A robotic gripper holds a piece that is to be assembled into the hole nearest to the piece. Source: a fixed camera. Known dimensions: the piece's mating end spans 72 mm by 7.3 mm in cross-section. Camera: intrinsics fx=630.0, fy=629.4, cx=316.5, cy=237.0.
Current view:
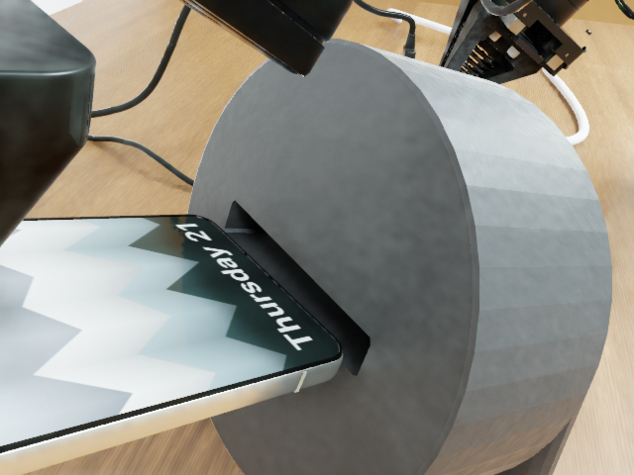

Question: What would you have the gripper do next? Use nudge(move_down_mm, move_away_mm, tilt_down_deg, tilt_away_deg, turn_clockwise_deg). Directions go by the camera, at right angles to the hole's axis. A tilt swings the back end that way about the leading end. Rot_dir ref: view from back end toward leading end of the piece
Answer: nudge(-2.6, -1.7, -4, 7, -2)

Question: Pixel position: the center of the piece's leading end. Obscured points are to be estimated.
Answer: (269, 286)

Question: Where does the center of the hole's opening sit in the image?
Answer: (286, 276)

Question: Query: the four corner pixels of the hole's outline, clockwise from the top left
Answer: (233, 198), (372, 340), (355, 378), (223, 230)

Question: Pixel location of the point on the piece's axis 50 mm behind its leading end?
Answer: (104, 308)

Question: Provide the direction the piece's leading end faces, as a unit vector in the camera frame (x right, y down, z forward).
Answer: [0.70, -0.05, 0.71]

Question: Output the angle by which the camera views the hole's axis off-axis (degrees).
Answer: 54°

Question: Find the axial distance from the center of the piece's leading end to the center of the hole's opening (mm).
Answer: 4.7 mm

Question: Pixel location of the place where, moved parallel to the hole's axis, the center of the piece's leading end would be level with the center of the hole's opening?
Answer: (283, 285)

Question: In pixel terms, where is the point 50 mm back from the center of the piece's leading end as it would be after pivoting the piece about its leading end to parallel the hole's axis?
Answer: (93, 291)
